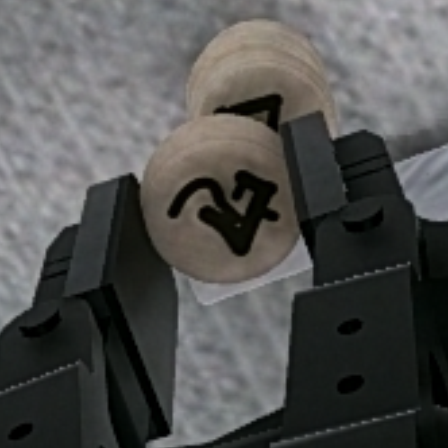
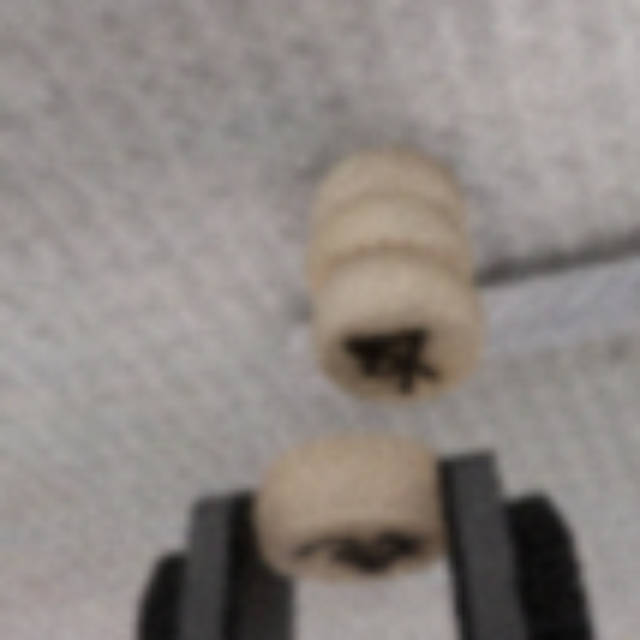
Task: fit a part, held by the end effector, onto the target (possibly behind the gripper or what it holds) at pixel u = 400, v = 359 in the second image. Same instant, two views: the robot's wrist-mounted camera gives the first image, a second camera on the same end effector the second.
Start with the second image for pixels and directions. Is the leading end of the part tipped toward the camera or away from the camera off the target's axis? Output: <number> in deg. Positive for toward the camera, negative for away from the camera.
7
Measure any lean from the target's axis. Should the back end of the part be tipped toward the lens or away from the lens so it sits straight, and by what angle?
Toward the lens, 7°
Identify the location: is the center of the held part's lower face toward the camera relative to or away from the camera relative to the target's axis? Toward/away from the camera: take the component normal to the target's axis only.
Away
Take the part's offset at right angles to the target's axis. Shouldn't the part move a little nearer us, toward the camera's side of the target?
Yes
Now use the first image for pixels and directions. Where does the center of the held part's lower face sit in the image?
[222, 181]
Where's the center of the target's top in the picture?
[263, 133]
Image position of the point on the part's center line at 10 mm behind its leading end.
[225, 213]
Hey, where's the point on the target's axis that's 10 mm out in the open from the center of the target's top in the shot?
[264, 153]
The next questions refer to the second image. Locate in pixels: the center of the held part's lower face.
[354, 469]
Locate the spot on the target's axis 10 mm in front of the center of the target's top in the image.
[404, 420]
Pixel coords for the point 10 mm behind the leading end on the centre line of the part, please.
[358, 546]
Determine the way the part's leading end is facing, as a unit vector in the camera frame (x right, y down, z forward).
[-0.07, -0.80, 0.59]
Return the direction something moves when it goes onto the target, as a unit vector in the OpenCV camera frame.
[-0.04, -0.72, 0.69]
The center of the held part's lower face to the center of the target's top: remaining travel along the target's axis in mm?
16.3 mm
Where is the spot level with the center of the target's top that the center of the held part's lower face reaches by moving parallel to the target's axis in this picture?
[352, 368]
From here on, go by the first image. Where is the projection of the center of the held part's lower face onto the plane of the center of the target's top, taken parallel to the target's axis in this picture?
[224, 146]
